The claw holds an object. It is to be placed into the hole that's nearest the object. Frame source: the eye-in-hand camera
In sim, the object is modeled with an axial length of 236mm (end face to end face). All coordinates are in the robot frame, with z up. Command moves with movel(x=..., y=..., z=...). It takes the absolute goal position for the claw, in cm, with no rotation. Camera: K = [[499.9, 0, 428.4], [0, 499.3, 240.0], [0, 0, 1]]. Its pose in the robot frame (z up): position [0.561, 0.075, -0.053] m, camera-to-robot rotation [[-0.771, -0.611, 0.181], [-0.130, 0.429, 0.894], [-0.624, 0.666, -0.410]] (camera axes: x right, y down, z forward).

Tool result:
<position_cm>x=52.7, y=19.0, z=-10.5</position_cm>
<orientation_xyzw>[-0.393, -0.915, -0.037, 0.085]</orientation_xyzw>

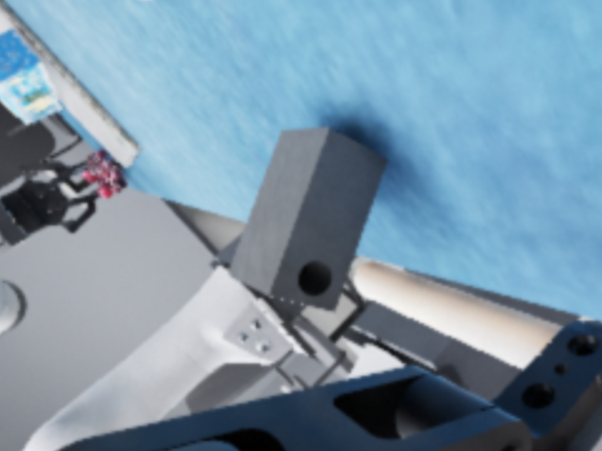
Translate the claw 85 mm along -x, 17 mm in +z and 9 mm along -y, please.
movel(x=44.2, y=18.1, z=-8.8)
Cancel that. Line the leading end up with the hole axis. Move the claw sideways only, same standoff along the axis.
movel(x=53.1, y=18.6, z=-9.3)
